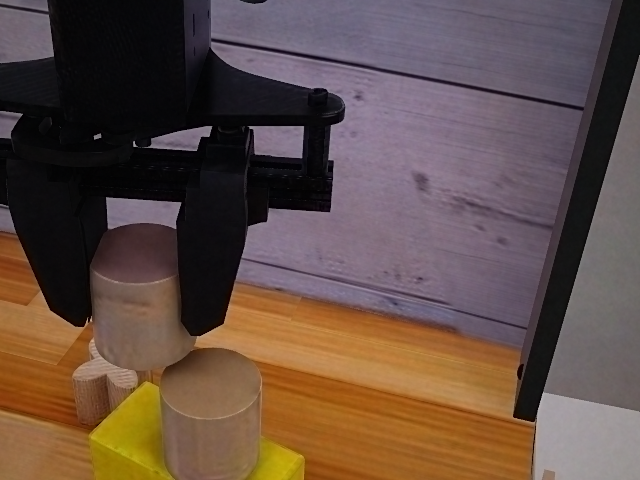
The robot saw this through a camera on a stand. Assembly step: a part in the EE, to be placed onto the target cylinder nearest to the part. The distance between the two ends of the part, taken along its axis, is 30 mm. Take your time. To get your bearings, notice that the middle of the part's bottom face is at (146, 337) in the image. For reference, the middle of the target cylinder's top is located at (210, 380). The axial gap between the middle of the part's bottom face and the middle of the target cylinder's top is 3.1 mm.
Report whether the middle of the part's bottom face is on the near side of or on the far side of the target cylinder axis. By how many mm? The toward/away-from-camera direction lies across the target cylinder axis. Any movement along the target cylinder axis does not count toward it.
Far side, 16 mm

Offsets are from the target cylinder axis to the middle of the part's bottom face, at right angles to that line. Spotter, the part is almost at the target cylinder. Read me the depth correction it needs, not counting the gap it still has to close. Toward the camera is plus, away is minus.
+16 mm

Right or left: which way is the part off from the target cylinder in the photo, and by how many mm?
Left, 18 mm

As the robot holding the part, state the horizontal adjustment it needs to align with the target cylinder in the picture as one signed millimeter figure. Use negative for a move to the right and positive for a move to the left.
-18 mm

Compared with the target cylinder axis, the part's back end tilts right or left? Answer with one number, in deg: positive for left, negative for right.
0

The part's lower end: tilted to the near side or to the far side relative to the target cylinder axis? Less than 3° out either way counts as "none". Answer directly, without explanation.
none
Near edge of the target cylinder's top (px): (214, 419)
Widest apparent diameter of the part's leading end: 103 px
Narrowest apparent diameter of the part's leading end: 65 px
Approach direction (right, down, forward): [-0.06, 0.82, 0.57]
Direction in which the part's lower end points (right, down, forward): [-0.06, 0.82, 0.56]
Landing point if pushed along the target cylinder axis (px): (146, 345)
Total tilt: 1°
